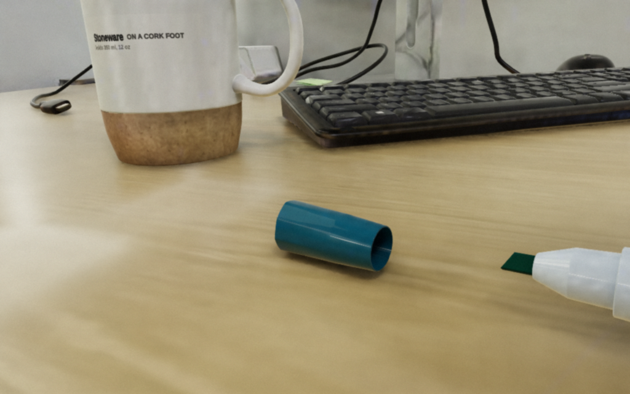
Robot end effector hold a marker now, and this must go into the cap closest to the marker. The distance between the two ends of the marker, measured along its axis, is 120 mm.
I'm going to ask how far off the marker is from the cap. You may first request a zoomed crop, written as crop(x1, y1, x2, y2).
crop(310, 60, 630, 380)
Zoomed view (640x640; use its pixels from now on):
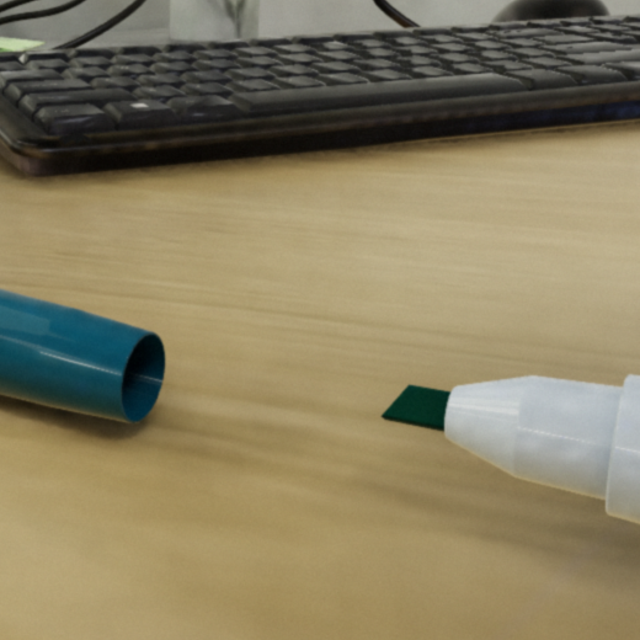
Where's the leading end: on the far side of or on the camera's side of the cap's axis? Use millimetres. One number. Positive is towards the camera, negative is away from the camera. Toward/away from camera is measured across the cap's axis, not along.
1
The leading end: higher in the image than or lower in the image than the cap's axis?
Higher
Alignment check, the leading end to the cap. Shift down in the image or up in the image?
Down
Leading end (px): (385, 407)
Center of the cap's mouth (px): (143, 377)
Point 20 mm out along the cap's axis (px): (274, 411)
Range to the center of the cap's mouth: 13.9 cm
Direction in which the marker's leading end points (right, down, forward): [-0.79, -0.11, 0.60]
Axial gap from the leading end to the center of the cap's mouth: 34 mm
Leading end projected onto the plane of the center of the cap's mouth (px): (146, 350)
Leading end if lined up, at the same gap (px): (380, 438)
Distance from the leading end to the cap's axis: 4 mm
